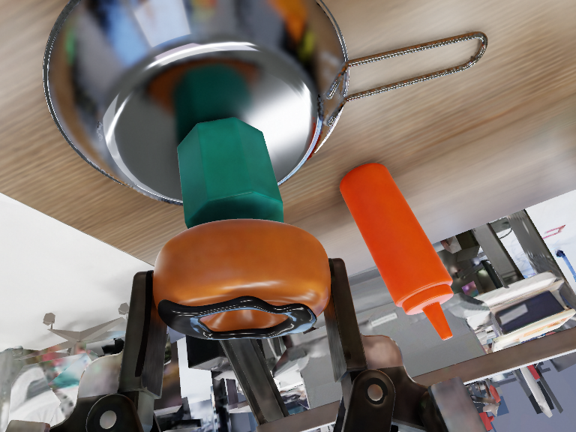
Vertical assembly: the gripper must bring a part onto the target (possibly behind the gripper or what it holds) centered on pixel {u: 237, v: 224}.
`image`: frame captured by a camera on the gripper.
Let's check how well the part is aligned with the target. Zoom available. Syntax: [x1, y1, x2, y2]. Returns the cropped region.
[120, 110, 370, 360]
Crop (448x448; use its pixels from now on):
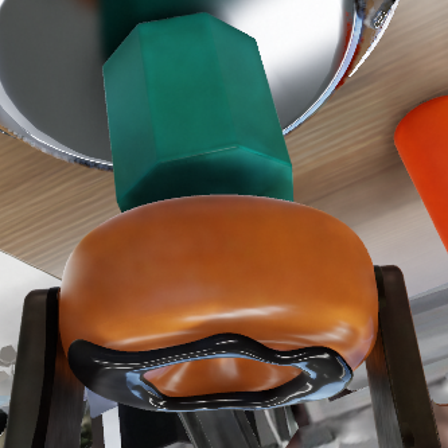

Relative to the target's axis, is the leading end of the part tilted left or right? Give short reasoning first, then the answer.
Leading end at [220, 255]
20 mm back along its center line: [223, 348]
If it were straight, that would be at [238, 345]
The difference has a component of 14.8 px left
At about 5.24 px/mm, that's 14.8 / 5.24 = 2.8 mm
Its rear end leans asin(2.8 / 20) = 8° that way, so its leading end points right
So: Right

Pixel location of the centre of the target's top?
[211, 204]

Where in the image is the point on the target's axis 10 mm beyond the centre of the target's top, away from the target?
[219, 243]

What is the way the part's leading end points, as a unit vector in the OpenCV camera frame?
[-0.10, -0.84, 0.53]

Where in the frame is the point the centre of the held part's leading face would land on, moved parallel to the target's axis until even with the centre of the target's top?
[210, 205]

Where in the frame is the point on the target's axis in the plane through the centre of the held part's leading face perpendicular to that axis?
[221, 254]
